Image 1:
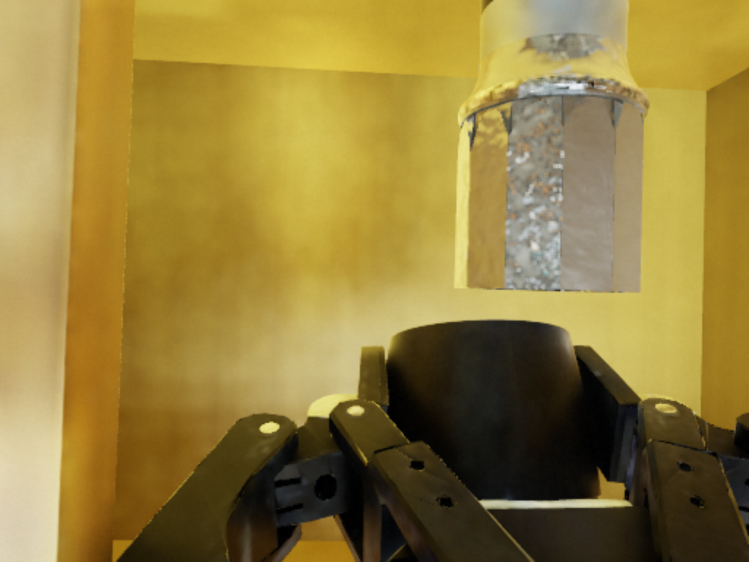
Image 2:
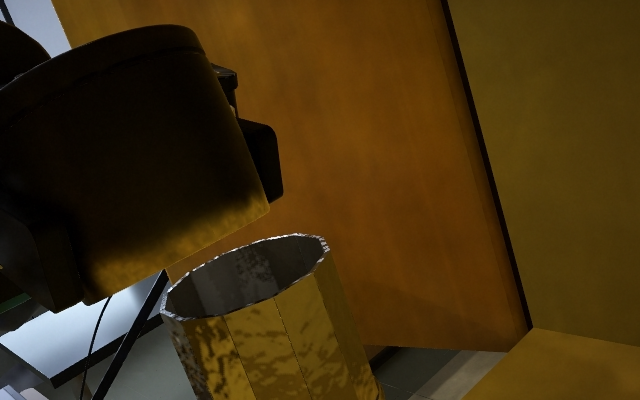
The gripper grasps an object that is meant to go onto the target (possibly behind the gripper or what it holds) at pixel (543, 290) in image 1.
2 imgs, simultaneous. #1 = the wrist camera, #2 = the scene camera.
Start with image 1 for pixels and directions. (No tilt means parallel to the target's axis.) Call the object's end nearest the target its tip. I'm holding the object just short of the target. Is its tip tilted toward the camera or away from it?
Away from the camera.
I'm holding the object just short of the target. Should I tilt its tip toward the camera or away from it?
Toward the camera.
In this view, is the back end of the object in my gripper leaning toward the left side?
No
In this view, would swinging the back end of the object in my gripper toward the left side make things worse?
No
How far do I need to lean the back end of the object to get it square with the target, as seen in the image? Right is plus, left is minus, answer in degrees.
-6°
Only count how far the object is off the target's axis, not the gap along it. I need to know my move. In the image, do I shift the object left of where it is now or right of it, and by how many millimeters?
Right of it, 18 mm
